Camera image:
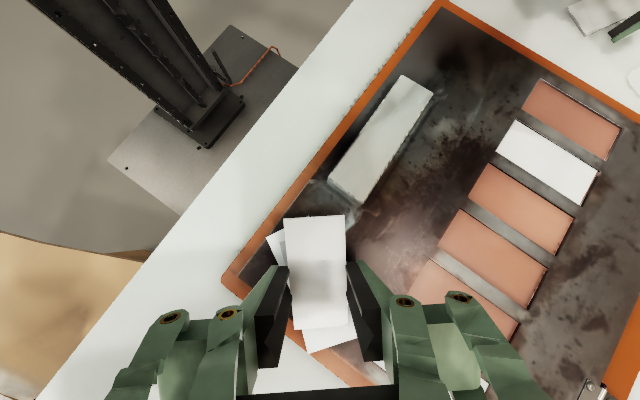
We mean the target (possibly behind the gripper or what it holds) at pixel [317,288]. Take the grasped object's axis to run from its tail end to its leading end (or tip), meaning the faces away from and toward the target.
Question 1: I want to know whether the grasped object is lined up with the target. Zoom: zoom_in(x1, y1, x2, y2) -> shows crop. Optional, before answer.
zoom_in(150, 100, 430, 380)
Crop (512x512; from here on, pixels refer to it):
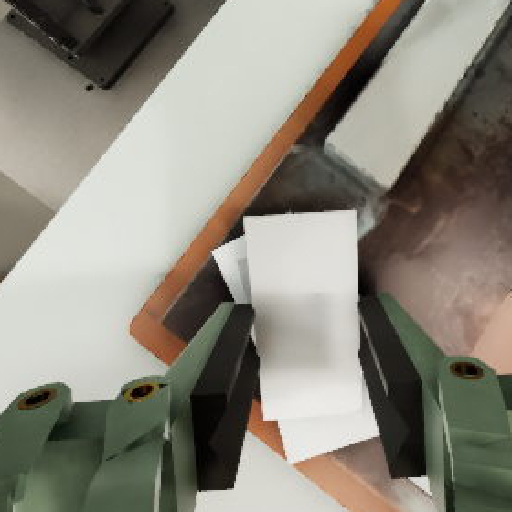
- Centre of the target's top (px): (306, 344)
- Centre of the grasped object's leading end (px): (306, 319)
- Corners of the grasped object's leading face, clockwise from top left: (244, 216), (355, 209), (361, 408), (264, 415)
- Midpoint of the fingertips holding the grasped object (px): (307, 330)
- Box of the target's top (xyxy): [235, 233, 382, 466]
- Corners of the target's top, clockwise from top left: (235, 259), (324, 233), (382, 435), (287, 466)
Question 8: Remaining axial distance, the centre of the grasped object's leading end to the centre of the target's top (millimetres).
Unclear from nearly end-on: about 4 to 20 mm. A side view would settle it.
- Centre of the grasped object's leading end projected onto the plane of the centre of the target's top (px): (306, 310)
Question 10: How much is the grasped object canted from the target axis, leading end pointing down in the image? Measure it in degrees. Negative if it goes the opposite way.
-22
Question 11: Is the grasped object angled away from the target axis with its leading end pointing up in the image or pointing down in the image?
Up
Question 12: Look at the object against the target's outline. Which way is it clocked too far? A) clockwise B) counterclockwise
A
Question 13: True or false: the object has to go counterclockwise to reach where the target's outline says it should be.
True.
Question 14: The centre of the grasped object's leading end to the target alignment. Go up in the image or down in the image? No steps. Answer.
Down
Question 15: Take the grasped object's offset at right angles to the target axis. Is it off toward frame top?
Yes
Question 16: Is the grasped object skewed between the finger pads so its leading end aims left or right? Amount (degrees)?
Hard to tell from this view: probably between 7° left and 55° right. A closer look or another angle would help.
